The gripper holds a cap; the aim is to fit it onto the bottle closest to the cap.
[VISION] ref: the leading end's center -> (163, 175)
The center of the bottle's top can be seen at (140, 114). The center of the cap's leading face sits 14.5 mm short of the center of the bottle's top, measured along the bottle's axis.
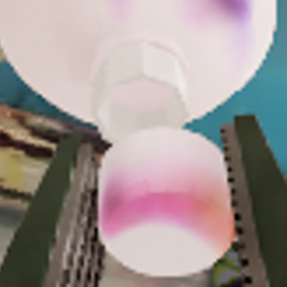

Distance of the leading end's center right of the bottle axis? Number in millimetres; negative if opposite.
+4
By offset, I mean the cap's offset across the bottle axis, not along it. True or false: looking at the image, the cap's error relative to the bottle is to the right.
True
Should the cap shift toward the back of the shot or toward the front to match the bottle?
Toward the front
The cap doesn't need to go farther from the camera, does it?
No, it doesn't.
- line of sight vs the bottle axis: 39°
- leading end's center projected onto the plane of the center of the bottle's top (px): (160, 129)
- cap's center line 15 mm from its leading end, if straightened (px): (167, 230)
